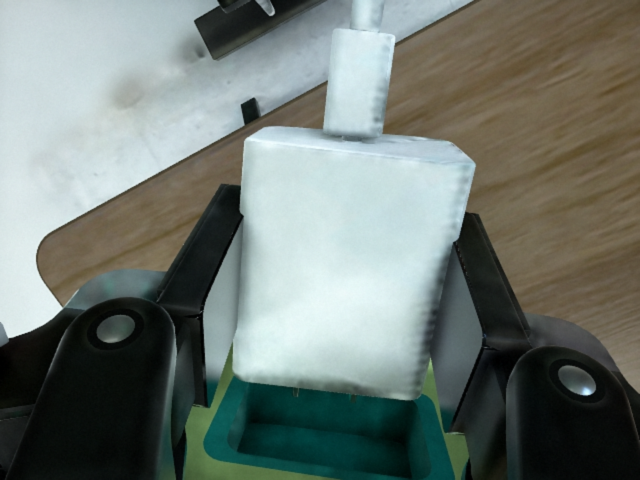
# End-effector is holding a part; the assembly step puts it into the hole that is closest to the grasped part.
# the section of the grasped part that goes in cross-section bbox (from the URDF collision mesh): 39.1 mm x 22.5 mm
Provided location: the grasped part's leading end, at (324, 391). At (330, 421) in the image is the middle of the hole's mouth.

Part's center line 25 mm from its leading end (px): (336, 293)
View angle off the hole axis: 51 deg
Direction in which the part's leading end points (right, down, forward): [-0.10, 0.93, 0.35]
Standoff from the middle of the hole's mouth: 6.4 mm
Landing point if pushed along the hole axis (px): (320, 415)

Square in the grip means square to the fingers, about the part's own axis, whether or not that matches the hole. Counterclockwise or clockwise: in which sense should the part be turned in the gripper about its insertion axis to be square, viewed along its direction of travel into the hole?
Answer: Clockwise

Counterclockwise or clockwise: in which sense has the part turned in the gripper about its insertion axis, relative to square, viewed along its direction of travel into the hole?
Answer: Counterclockwise

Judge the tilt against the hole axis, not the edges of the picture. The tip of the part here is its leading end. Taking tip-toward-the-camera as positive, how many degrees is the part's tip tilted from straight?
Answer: -3 degrees

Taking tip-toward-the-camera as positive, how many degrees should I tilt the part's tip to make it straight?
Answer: 3 degrees

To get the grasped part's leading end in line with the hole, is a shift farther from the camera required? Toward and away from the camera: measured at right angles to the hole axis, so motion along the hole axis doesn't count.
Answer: No

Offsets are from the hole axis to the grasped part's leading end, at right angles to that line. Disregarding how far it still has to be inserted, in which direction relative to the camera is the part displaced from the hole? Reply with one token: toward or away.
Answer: away

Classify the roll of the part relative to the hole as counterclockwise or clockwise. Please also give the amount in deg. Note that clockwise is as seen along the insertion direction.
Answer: 1 deg counterclockwise

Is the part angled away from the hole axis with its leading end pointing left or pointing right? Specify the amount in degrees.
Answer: 1 deg right

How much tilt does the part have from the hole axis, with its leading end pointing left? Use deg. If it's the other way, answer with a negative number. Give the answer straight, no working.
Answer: -1
